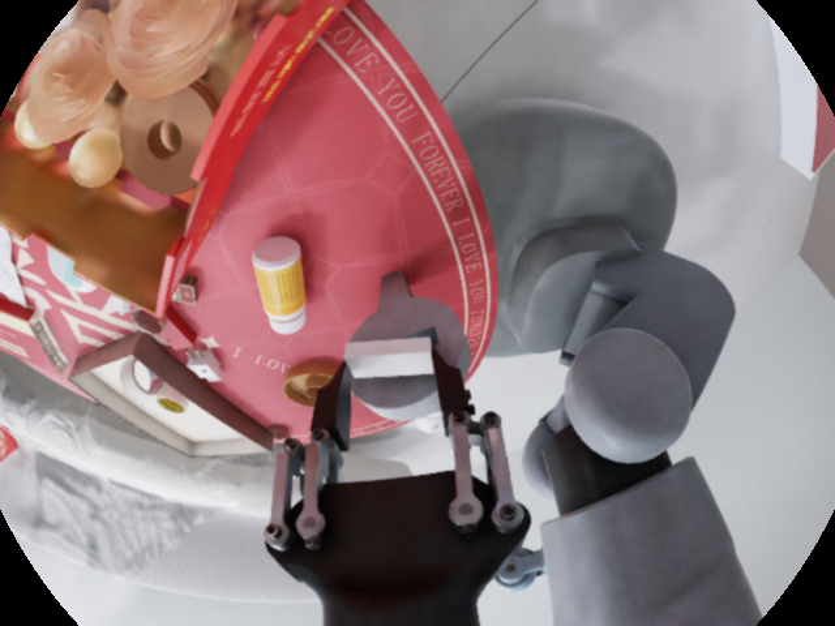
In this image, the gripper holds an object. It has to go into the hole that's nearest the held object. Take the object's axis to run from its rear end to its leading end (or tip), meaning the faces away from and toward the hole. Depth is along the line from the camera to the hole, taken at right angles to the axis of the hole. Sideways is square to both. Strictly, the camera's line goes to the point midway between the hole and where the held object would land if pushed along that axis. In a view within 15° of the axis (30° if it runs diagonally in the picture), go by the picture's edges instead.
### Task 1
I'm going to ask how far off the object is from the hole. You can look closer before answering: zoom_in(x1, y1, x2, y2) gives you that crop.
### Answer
zoom_in(310, 280, 490, 460)
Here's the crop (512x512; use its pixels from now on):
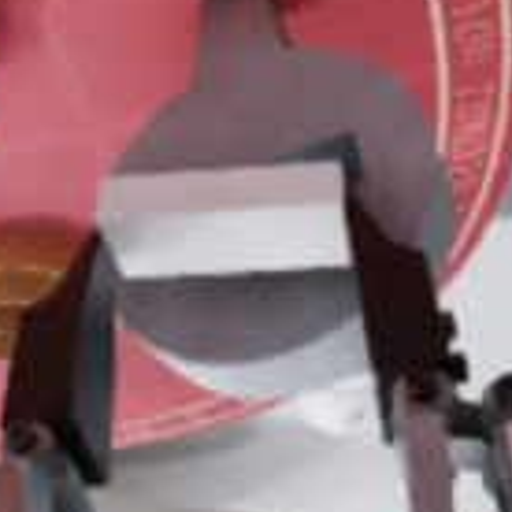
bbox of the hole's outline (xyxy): [150, 129, 365, 249]

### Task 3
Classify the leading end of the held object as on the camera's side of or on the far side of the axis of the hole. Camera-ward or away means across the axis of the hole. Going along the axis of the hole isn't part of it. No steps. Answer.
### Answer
camera's side

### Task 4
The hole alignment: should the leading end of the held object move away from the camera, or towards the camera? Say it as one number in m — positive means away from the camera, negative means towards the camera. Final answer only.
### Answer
+0.0167

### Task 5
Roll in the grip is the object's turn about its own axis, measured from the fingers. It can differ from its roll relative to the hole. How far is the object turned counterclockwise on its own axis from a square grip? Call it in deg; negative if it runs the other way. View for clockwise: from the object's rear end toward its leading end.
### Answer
-7
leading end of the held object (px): (236, 252)
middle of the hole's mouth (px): (251, 190)
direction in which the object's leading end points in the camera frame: [0.12, 0.69, 0.71]

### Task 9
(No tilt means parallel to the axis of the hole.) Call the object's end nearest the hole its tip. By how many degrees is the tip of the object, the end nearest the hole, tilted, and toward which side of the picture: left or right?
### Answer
14° to the left
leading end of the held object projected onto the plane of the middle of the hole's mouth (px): (248, 266)
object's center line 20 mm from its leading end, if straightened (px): (196, 205)

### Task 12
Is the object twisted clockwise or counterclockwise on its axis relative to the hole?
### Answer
clockwise

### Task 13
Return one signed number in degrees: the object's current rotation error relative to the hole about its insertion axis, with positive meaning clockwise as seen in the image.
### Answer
7
